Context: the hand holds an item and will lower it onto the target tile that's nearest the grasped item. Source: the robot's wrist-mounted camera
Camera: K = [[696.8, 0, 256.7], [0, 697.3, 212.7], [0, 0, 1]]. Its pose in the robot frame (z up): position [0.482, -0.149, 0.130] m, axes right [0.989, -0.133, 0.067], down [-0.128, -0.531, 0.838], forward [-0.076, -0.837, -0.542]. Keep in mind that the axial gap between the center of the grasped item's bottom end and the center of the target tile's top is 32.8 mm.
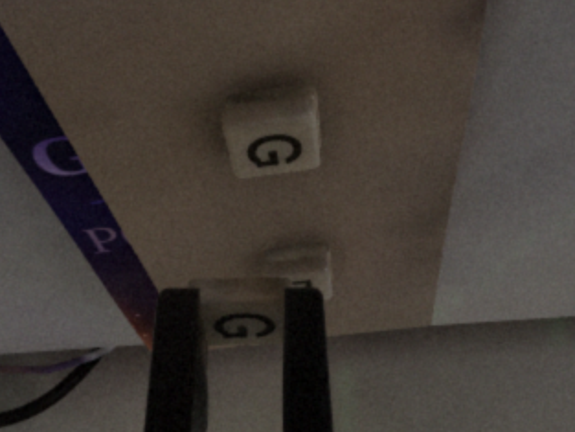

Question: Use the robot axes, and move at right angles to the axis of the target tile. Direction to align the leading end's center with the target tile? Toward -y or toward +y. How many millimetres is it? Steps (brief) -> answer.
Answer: Move to the right ≈ 8.8 mm, along [1.00, -0.09, 0.00]
Move further from the camera ≈ -4.6 mm, along [-0.09, -1.00, 0.00]
y: 8.8 × -0.09 + -4.6 × -1.0 = 3.8 mm
So: +y, 3.8 mm
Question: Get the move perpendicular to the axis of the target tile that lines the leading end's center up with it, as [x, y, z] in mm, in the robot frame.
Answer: [9.2, 3.8, 0.0]
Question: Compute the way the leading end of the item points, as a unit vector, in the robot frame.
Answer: [0.06, -0.04, -1.00]
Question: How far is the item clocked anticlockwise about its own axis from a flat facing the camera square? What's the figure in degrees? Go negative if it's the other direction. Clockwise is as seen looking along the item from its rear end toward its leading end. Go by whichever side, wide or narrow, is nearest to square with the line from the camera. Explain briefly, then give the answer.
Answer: Across its leading end, its midline runs from (192, 302) to (292, 300)
Square to the camera, that would run from (192, 301) to (292, 302)
So it's rolled about 4° anticlockwise
So: 4
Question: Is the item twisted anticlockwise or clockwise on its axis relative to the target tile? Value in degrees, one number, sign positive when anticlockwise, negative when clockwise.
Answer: -6
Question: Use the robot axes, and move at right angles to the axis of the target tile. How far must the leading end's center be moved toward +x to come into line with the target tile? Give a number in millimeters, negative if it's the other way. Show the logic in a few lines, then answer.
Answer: Move to the right ≈ 8.8 mm, along [1.00, -0.09, 0.00]
Move further from the camera ≈ -4.6 mm, along [-0.09, -1.00, 0.00]
x: 8.8 × 1.0 + -4.6 × -0.09 = 9.2 mm
So: 9.2
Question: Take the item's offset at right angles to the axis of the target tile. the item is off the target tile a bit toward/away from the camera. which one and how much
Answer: away, 4.6 mm
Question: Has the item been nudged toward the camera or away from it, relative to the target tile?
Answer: Away from it
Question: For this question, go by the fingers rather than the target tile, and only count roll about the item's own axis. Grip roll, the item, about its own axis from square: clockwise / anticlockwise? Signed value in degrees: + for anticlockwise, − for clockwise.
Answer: 0
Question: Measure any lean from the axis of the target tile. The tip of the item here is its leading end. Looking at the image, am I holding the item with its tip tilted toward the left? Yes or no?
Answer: No
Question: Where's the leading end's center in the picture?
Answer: (242, 301)
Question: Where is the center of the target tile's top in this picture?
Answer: (273, 149)
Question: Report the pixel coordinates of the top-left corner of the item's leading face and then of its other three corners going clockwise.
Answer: (186, 278), (292, 276), (292, 322), (197, 324)
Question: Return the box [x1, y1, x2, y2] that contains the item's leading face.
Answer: [186, 276, 292, 324]
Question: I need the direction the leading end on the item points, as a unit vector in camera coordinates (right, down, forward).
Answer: [0.00, -0.82, 0.57]
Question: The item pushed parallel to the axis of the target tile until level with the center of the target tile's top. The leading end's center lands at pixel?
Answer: (233, 165)
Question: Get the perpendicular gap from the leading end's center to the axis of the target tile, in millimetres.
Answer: 9.9 mm
